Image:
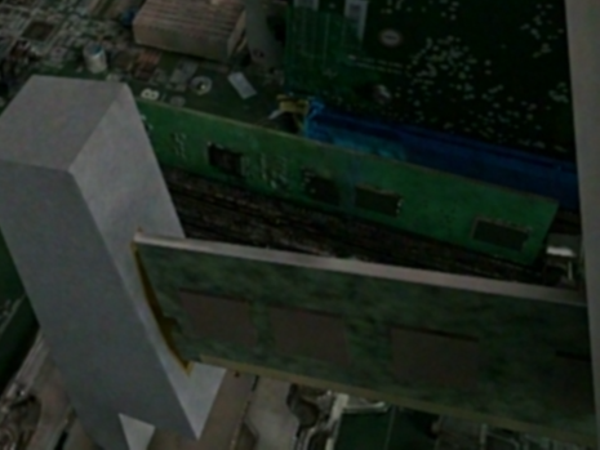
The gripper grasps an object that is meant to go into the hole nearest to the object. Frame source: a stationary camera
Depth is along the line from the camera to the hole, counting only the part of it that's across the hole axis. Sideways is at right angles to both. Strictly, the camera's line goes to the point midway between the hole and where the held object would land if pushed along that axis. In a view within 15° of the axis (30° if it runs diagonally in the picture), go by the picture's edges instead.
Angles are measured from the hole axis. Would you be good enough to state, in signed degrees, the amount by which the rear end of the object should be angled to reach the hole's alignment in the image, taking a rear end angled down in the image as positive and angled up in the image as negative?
+4°
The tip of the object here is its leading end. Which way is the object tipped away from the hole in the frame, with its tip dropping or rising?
dropping
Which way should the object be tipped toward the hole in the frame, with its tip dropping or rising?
rising
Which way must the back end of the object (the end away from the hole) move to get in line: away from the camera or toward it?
Toward it
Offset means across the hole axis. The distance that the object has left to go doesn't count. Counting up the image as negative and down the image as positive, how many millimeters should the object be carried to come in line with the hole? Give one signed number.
+1 mm
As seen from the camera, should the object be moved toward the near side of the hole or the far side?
far
